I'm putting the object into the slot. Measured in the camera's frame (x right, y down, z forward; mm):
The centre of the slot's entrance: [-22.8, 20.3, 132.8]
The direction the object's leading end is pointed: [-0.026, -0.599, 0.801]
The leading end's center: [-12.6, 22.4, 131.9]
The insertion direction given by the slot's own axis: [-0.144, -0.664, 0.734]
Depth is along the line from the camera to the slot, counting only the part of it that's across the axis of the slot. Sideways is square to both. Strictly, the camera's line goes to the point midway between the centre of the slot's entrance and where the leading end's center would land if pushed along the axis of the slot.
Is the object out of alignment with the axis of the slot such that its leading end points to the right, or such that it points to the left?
Right

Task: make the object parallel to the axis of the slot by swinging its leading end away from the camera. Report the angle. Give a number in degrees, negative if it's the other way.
-5

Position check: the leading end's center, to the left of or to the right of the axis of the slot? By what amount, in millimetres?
10 mm right

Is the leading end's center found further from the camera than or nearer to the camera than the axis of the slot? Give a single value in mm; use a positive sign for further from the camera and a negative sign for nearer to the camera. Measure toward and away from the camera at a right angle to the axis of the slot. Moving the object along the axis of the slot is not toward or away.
0
